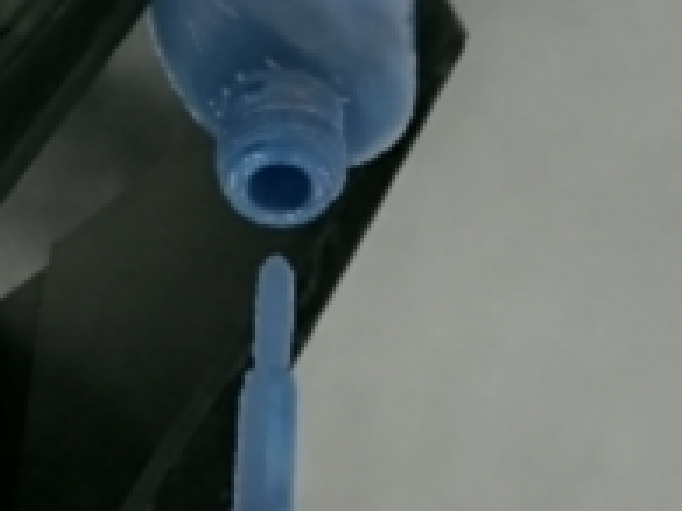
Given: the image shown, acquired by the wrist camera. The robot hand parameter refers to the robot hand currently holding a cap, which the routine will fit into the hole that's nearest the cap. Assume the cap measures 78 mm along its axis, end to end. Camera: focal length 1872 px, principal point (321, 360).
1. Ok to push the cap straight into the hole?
No. Shift the cap 7.0 mm away from the camera. Then slide it straight in.

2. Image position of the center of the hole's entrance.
(280, 187)

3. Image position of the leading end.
(277, 260)

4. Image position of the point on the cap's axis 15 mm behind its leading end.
(270, 394)

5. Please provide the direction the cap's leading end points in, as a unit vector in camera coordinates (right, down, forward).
[0.02, -0.77, 0.63]

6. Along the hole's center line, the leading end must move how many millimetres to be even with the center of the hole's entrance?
16.1 mm

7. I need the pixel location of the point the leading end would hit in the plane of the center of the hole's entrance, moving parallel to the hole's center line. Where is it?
(280, 134)

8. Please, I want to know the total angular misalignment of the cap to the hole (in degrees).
1

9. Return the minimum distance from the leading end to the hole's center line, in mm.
7.0
